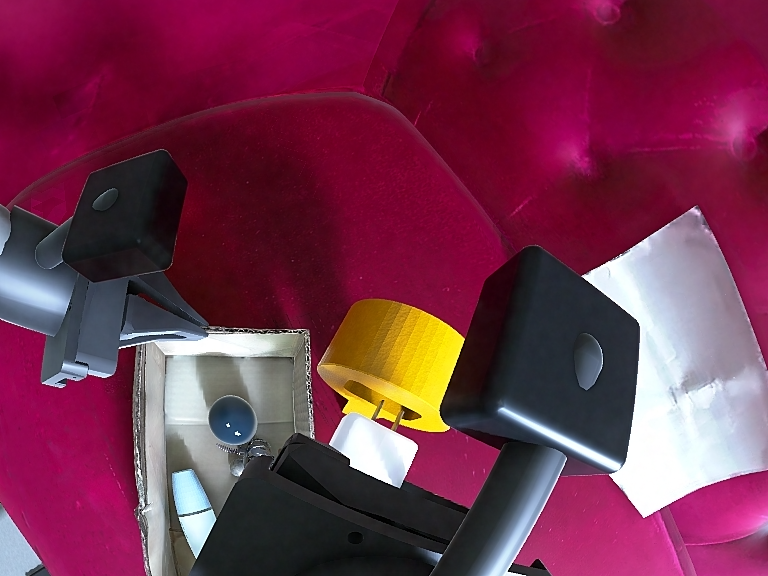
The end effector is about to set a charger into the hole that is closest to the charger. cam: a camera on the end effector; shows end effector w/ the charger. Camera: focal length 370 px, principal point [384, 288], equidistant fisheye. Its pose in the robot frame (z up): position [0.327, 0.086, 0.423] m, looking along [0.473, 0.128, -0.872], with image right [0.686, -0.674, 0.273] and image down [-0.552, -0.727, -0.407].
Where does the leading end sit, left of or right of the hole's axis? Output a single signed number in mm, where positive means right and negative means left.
+6.5

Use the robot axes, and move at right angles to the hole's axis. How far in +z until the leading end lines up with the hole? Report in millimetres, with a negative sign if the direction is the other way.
-9.3

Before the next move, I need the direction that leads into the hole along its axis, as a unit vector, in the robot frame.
[0.94, 0.34, 0.00]

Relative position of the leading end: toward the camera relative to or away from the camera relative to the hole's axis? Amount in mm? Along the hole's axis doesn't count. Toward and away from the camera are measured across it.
Unclear from this view: somewhere between 14.0 mm toward and 3.0 mm toward. I'd look again from closer, or from another side.

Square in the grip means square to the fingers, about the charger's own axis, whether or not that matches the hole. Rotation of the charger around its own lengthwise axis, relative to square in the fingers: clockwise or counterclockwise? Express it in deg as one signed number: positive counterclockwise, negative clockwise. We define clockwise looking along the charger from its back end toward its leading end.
+1.6

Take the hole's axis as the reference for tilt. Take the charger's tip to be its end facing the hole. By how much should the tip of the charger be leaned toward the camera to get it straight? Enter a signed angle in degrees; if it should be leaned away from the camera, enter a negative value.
3.4°

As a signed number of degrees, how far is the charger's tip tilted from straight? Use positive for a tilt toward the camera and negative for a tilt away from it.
-3.4°

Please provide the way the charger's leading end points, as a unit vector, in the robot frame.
[0.94, 0.33, -0.06]

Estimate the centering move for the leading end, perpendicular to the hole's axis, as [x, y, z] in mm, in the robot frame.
[-1.6, 4.4, -9.3]
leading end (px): [392, 406]
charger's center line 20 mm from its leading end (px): [376, 438]
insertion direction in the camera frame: [0.41, -0.77, 0.49]
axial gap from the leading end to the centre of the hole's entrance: 1.5 mm
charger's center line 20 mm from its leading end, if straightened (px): [376, 438]
